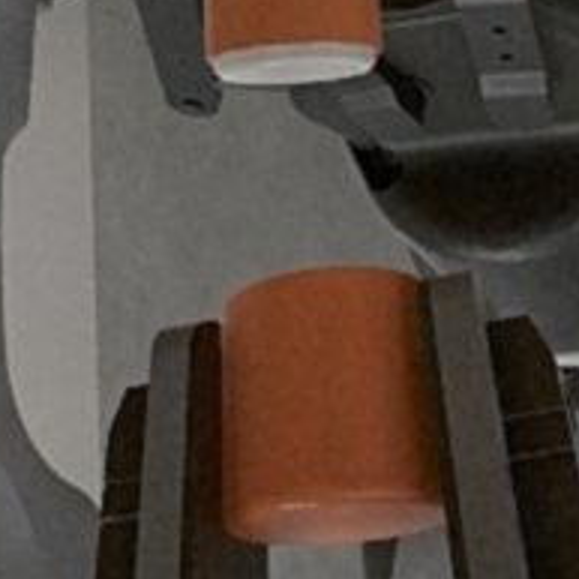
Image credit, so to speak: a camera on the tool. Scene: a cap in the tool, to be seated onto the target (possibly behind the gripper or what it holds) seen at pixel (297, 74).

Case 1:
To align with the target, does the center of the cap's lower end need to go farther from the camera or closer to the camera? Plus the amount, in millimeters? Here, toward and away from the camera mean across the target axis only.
Unclear from this view: probably between 4.0 mm farther and 18.0 mm farther. A closer look or another angle would help.
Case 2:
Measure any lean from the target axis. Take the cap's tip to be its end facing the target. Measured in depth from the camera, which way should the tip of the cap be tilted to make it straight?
Toward the camera
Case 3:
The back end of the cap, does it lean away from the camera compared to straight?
No
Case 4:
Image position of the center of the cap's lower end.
[330, 307]
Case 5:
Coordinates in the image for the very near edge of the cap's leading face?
[328, 266]
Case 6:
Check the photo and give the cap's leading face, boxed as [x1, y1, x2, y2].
[221, 265, 437, 343]
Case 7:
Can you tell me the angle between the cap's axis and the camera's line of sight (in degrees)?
71
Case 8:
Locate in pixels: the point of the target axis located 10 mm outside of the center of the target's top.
[301, 146]
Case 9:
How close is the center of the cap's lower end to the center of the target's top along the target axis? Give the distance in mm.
30.8 mm
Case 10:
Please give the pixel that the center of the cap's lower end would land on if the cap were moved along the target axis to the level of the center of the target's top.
[312, 66]
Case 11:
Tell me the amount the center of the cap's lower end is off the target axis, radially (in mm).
8.1
